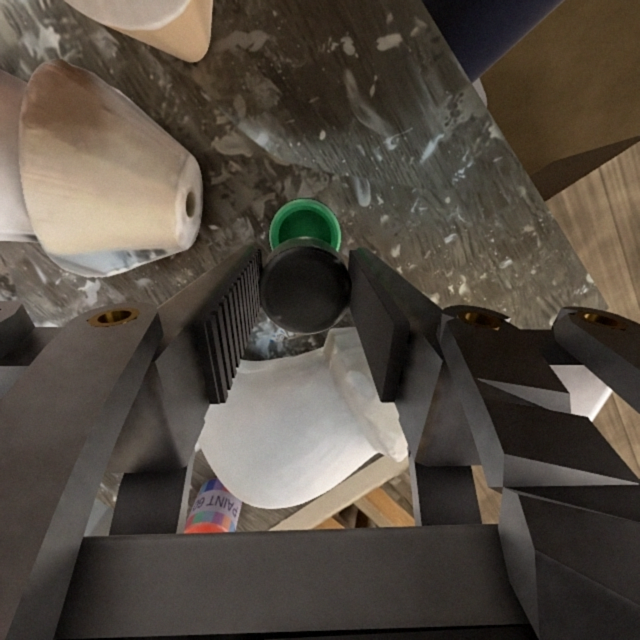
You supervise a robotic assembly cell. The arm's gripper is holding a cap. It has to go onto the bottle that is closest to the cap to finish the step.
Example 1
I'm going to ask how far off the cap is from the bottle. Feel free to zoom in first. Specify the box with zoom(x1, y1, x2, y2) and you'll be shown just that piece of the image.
zoom(210, 200, 480, 470)
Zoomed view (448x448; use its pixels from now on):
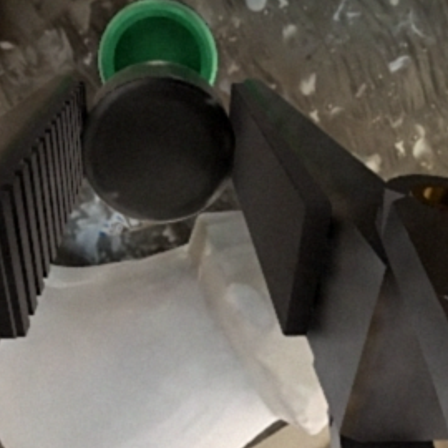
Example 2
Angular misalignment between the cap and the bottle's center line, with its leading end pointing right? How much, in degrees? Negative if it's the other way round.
-1
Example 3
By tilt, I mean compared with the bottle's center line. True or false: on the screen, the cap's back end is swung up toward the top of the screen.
False
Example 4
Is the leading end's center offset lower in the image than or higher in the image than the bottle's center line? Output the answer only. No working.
Lower
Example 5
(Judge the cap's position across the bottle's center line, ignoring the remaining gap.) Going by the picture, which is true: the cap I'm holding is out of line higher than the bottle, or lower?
lower
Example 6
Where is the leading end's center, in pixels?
x=158, y=131
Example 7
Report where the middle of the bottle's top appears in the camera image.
x=157, y=63
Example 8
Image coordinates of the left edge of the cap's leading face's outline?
x=87, y=132
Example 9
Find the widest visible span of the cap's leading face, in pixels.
139
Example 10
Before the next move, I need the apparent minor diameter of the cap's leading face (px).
133
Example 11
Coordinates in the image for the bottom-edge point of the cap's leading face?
x=158, y=193
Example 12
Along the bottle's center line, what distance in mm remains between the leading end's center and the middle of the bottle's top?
Can't tell exactly from nearly end-on: about 1 to 14 mm. A look from the side would help.
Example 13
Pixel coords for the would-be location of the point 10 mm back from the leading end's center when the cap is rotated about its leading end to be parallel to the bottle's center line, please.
x=157, y=138
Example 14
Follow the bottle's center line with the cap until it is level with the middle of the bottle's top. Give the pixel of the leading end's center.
x=158, y=129
